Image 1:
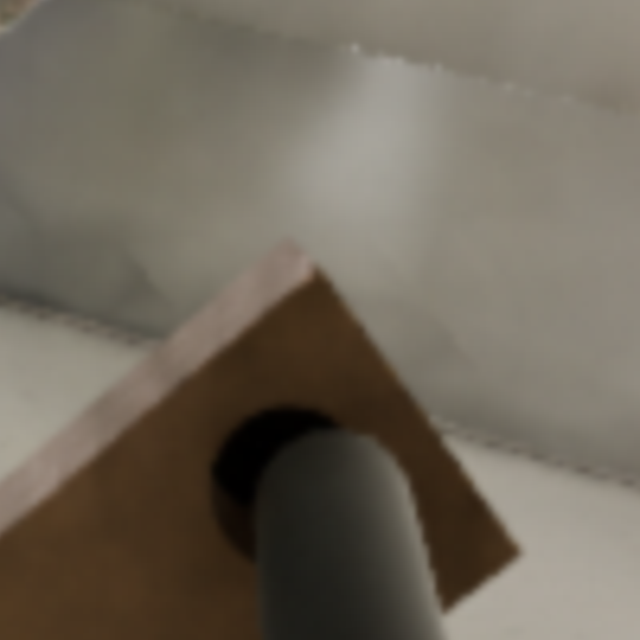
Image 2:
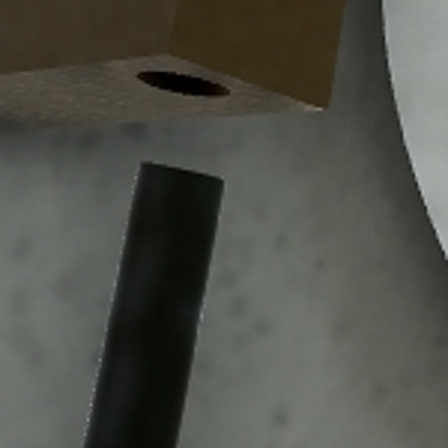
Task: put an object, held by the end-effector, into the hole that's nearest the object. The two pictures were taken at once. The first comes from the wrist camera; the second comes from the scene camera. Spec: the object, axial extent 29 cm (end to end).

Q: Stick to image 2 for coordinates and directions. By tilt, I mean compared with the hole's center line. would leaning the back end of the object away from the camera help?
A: no

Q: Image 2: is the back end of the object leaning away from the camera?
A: yes

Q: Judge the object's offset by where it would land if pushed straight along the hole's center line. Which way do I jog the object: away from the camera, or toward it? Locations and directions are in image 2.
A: away

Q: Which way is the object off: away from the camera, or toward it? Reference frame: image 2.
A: toward

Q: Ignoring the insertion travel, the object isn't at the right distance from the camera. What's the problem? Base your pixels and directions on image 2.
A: It's too close to the camera.

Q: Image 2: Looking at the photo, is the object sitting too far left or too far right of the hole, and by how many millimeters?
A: Too far right, 1.8 mm

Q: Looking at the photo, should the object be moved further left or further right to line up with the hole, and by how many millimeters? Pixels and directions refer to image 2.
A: Further left, 1.8 mm
